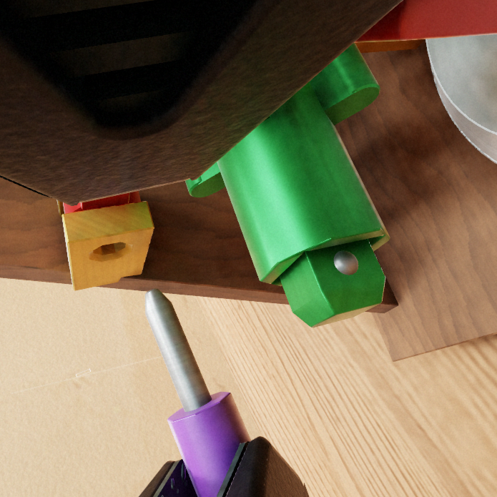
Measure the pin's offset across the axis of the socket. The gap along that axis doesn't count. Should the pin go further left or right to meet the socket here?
left
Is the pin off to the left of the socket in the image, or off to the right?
It's off to the right.
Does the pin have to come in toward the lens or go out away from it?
in
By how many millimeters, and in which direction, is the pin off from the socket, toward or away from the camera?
9 mm away from the camera
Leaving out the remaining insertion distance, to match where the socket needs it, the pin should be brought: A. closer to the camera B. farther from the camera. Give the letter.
A
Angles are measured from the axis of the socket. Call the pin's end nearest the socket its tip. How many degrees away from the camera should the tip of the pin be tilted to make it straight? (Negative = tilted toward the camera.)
10°
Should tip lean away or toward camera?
away
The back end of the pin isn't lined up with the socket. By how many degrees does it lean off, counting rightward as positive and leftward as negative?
+8°
